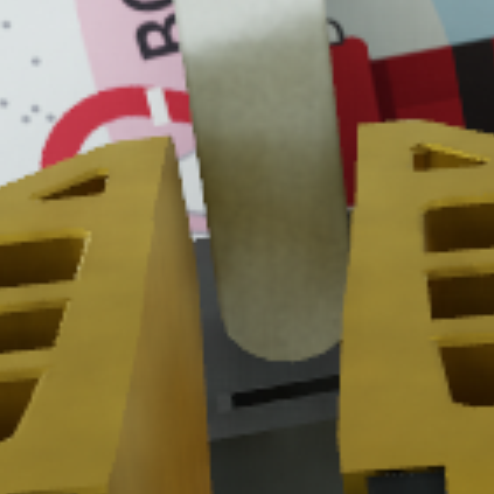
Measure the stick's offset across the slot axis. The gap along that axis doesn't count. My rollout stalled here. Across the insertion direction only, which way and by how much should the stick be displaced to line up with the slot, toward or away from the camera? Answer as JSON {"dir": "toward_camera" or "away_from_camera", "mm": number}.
{"dir": "away_from_camera", "mm": 2.3}
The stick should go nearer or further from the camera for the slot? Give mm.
Further, 2.3 mm.
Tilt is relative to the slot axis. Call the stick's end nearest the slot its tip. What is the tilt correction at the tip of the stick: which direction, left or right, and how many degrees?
Right, 4°
